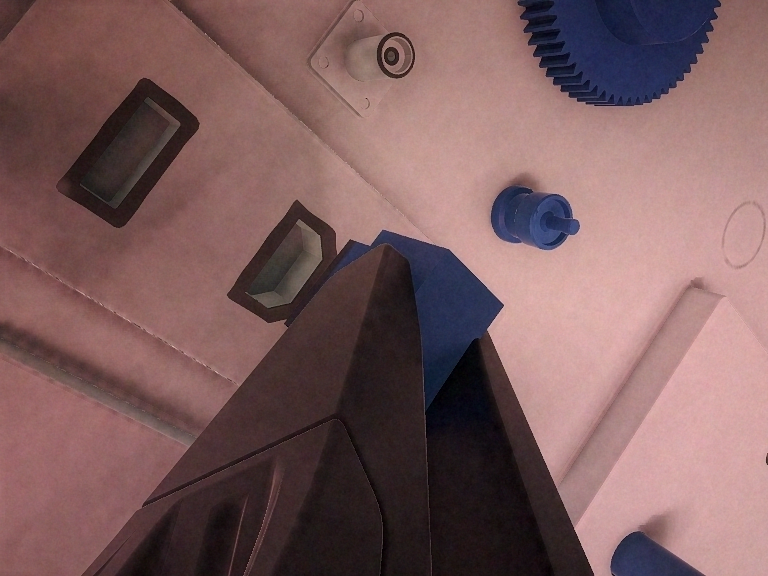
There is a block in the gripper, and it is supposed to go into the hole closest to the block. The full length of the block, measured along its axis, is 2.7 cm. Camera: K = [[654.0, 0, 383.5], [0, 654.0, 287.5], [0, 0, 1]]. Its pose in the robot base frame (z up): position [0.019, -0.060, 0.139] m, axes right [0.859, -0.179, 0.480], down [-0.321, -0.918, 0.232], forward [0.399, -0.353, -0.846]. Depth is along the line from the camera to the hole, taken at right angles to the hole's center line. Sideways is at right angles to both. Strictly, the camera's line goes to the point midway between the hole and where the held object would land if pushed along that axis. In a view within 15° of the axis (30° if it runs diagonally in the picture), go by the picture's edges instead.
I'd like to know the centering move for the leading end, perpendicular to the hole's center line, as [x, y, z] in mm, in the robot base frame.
[4.3, -4.3, 0.0]
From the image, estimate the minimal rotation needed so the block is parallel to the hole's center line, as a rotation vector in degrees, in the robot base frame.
[1, -1, 0]
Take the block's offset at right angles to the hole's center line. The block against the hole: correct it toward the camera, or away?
away
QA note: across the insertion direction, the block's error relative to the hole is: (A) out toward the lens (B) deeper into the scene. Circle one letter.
A
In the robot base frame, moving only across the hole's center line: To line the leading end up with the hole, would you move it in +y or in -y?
-y
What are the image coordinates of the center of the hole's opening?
(290, 268)
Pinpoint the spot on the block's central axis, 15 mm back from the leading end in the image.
(381, 320)
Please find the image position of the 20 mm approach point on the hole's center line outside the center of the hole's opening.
(330, 291)
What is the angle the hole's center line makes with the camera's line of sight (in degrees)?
24.2
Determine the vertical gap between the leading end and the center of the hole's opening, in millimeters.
33
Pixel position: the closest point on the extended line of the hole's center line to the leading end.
(364, 311)
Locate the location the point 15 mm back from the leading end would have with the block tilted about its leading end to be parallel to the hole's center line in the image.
(380, 322)
